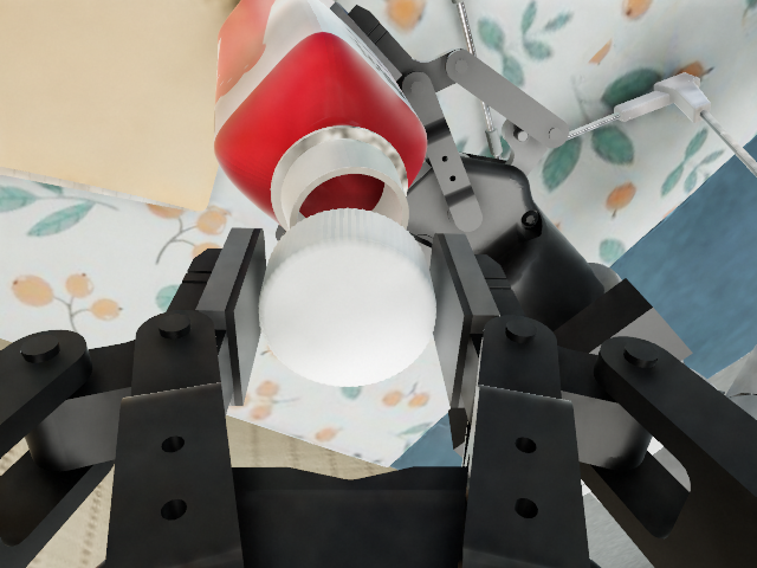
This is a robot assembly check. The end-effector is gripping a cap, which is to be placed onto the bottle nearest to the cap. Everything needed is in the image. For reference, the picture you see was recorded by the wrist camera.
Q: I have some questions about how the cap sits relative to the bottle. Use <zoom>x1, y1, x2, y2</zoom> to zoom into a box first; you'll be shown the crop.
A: <zoom>180, 130, 460, 410</zoom>
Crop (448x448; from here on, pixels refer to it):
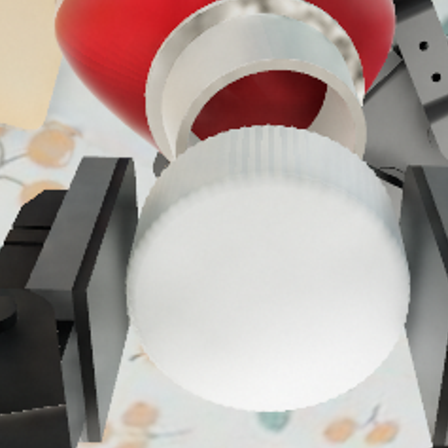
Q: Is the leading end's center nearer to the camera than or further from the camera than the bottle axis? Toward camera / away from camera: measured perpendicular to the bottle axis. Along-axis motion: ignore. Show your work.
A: Leading end at (269, 245), bottle at (273, 148)
Gap along the axis ≈ 19.5 mm
Pushed straight on, it lands at (249, 176)
Its miss has a component of 19.1 px further from the camera
Scale that way ≈ 4.85 px/mm
Offset = 19.1 / 4.85 = 3.9 mm
Answer: further
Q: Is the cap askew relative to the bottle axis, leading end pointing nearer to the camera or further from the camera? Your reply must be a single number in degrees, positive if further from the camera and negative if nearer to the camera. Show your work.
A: If it were straight, the cap would be seen about 40° from end-on
It's seen about 30° from end-on
Its tail end leans 40 - 30 = 10° nearer to the camera, so its leading end points further from the camera
Answer: 10
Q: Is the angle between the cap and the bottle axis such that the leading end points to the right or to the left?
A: right
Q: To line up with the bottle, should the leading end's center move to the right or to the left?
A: right
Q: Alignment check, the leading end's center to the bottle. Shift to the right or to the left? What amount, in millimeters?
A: right, 5.3 mm
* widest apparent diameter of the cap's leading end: 261 px
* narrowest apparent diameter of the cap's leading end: 226 px
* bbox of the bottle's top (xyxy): [176, 60, 366, 226]
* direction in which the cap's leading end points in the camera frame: [-0.04, -0.51, 0.86]
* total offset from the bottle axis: 6.6 mm
